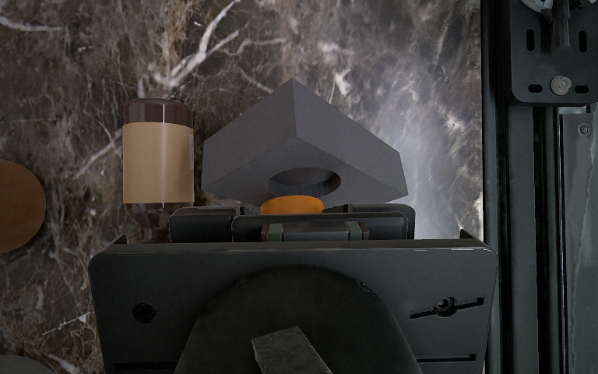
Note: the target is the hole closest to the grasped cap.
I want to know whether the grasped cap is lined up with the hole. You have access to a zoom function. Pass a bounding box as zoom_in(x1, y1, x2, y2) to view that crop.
zoom_in(210, 70, 390, 250)
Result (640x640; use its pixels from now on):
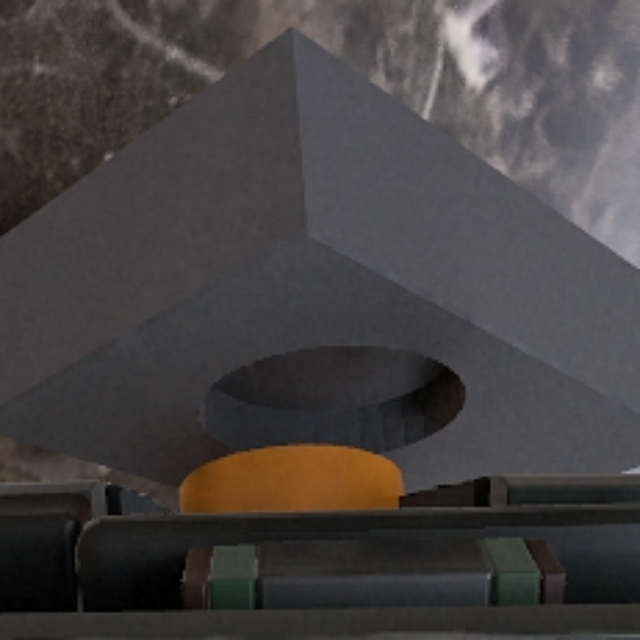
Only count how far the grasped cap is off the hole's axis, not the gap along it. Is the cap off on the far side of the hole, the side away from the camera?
Yes
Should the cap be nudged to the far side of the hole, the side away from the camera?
No
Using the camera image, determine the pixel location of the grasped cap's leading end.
[291, 488]
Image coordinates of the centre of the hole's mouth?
[332, 409]
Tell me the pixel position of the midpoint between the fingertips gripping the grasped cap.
[294, 559]
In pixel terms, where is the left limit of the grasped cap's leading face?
[180, 496]
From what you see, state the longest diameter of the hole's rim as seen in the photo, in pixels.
268 px
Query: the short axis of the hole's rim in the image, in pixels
114 px
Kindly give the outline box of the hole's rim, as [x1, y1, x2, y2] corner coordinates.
[199, 345, 466, 461]
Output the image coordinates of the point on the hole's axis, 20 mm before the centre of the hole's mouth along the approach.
[343, 546]
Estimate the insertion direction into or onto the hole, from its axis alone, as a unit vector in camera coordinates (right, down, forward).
[-0.07, -0.91, 0.42]
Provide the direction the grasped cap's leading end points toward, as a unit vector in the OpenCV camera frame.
[-0.07, -0.91, 0.40]
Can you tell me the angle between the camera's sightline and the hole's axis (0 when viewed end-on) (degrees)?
65°
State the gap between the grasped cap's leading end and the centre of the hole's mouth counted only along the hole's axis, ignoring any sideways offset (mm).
5.0 mm
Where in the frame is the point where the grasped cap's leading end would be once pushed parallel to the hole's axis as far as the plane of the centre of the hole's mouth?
[289, 456]
